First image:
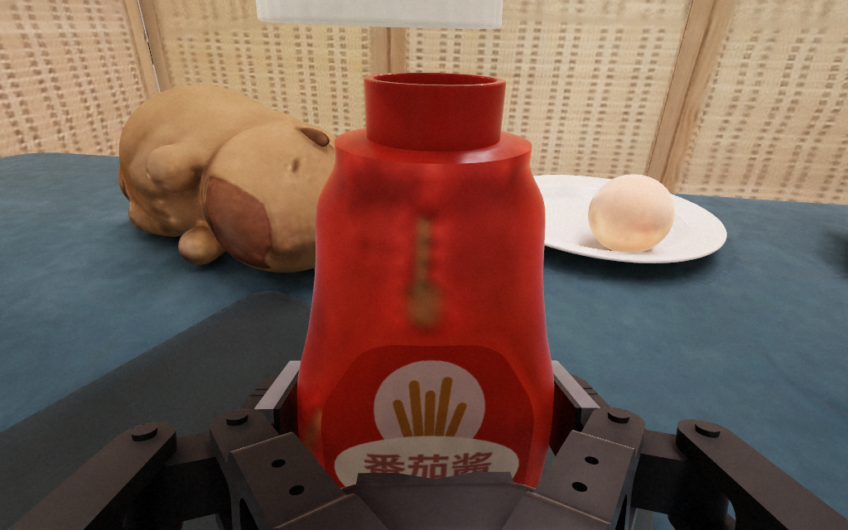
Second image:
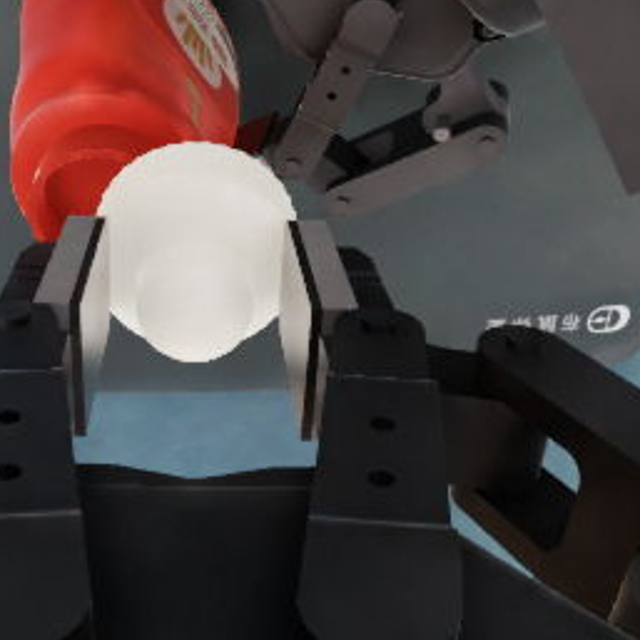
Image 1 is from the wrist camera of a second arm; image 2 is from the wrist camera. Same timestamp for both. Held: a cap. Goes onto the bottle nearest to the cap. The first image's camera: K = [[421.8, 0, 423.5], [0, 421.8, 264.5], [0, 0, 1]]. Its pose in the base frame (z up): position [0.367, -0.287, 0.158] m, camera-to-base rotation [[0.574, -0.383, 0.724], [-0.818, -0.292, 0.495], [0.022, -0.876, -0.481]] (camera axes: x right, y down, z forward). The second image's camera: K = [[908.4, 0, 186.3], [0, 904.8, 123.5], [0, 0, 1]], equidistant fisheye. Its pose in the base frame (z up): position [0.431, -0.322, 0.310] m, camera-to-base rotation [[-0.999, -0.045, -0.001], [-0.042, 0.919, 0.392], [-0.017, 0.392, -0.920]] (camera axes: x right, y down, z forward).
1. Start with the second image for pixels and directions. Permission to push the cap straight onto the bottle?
Not yet. Shift the cap 19.1 mm left and 3.7 mm away from the camera. Then slide it straight on.
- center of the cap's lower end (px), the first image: (382, 25)
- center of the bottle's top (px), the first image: (434, 77)
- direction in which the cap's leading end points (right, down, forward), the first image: [-0.03, 0.88, 0.48]
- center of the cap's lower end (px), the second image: (196, 232)
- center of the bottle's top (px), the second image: (100, 214)
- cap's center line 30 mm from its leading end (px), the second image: (194, 323)
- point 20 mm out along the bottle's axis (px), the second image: (89, 267)
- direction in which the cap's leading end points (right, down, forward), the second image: [0.02, -0.39, 0.92]
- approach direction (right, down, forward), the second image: [0.02, -0.39, 0.92]
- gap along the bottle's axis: 9.2 mm
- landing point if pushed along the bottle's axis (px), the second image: (196, 209)
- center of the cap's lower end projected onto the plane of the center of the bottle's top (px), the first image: (383, 85)
